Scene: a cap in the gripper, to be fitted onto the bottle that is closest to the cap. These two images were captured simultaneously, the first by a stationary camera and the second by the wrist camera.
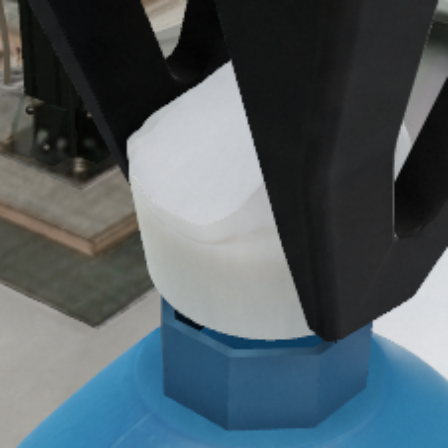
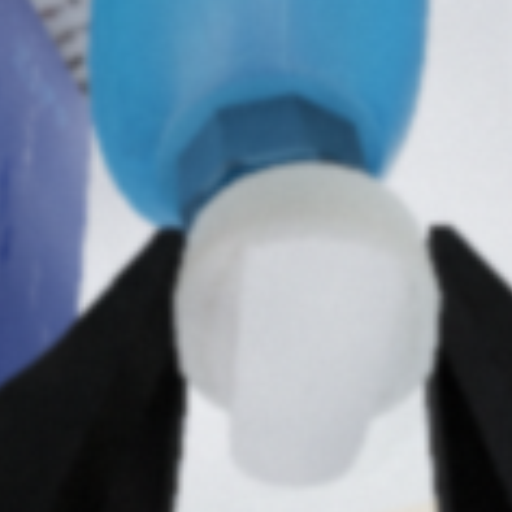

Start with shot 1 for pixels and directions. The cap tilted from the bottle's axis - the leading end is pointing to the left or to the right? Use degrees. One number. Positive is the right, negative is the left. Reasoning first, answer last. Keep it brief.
Leading end at (276, 240)
10 mm back along its center line: (271, 180)
If it were straight, that would be at (279, 167)
The difference has a component of 7.4 px to the left
At about 8.61 px/mm, that's 7.4 / 8.61 = 0.9 mm
Its back end leans asin(0.9 / 10) = 5° that way, so its leading end points to the right
So: 5

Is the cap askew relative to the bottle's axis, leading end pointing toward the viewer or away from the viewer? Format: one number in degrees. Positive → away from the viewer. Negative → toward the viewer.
15

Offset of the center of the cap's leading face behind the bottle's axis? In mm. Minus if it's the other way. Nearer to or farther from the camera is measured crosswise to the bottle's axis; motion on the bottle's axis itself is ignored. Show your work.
Shot 1: leading end at (276, 240), bottle at (264, 294)
Shot 2: leading end at (305, 269), bottle at (280, 223)
Let g be the gap along the axis, d the offset away from shot 1's camera, and s the offset to the right in shot 1
s ≈ 1.1 mm
In shot 1 it looks 6.7 mm out along the axis: 0.83 g + 0.55 d = 6.7
In shot 2 it looks 2.1 mm across the axis (right is positive): 0.64 d - 0.76 s = 2.1
Solving: g = 5.0 mm, d = 4.6 mm
So: 4.6

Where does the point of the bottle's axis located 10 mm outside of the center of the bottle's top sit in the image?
(267, 223)

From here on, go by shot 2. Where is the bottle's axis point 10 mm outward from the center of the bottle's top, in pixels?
(290, 280)

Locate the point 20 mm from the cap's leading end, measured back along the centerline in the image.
(307, 370)

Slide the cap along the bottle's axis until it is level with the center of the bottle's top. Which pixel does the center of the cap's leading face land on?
(300, 242)

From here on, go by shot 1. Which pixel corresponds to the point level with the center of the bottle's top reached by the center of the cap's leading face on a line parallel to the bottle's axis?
(274, 274)
